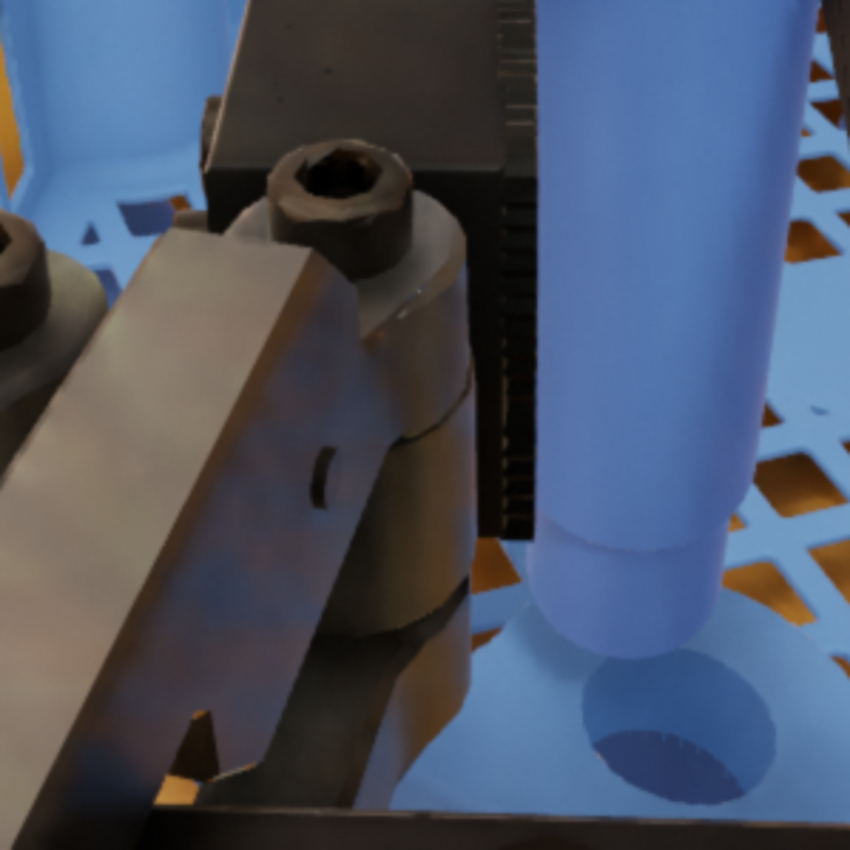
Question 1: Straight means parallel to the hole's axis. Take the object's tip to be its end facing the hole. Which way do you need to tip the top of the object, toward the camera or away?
away

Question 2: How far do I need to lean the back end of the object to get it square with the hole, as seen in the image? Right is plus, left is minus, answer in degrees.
4°

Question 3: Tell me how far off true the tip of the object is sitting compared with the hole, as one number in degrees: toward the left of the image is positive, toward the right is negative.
-4°

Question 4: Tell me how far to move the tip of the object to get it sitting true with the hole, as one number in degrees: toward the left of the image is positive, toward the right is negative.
4°

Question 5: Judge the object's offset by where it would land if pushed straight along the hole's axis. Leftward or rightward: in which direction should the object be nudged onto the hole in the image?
Rightward

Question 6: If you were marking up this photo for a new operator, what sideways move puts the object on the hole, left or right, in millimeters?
Right, 7.8 mm

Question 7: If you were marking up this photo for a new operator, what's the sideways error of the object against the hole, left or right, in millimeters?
Left, 7.8 mm
